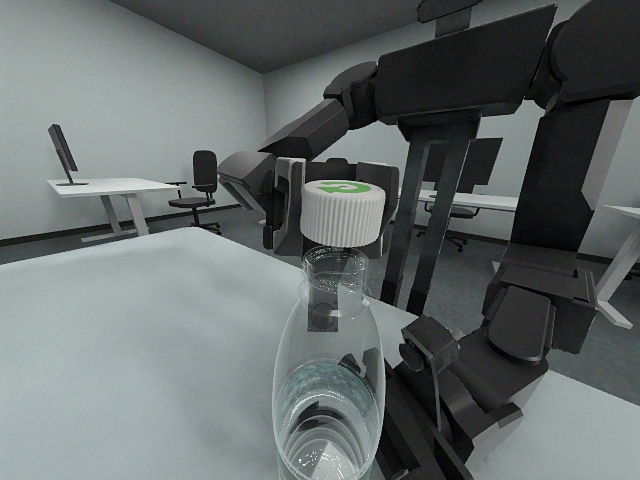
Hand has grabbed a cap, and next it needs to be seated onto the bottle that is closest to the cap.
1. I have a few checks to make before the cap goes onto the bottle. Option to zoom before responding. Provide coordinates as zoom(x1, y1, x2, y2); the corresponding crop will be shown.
zoom(260, 170, 400, 310)
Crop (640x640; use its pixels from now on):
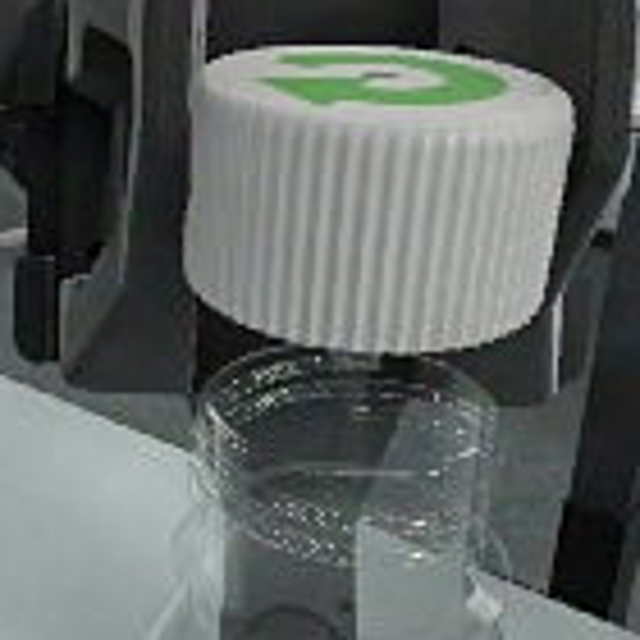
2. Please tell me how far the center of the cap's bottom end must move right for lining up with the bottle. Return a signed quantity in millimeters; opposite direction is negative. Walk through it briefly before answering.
Bottom at (361, 268), bottle at (349, 397)
Gap along the axis ≈ 11.4 mm
Pushed straight on, it lands at (353, 382)
Its miss has a component of 3.1 px right
Scale that way ≈ 10.83 px/mm
Offset = 3.1 / 10.83 = 0.3 mm
Answer: -0.3
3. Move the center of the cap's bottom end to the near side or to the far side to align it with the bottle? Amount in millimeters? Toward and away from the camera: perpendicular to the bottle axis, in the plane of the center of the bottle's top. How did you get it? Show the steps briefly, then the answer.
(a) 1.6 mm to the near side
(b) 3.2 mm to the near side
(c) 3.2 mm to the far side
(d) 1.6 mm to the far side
Bottom at (361, 268), bottle at (349, 397)
Gap along the axis ≈ 11.4 mm
Pushed straight on, it lands at (353, 382)
Its miss has a component of 15.1 px to the far side
Scale that way ≈ 4.69 px/mm
Offset = 15.1 / 4.69 = 3.2 mm
Answer: b
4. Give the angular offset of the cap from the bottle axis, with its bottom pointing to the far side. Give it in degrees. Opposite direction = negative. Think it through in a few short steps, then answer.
Bottom at (361, 268)
10 mm back along its center line: (371, 159)
If it were straight, that would be at (369, 157)
The difference has a component of 2.1 px to the near side
At about 2.2 px/mm, that's 2.1 / 2.2 = 1.0 mm
Its back end leans asin(1.0 / 10) = 6° that way, so its bottom points to the far side
Answer: +6
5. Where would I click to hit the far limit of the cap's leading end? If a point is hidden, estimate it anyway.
(365, 209)
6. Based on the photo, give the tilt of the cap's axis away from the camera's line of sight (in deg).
67°
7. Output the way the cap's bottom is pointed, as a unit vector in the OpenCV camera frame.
[-0.04, 0.89, 0.45]
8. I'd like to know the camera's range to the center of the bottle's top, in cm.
8.0 cm
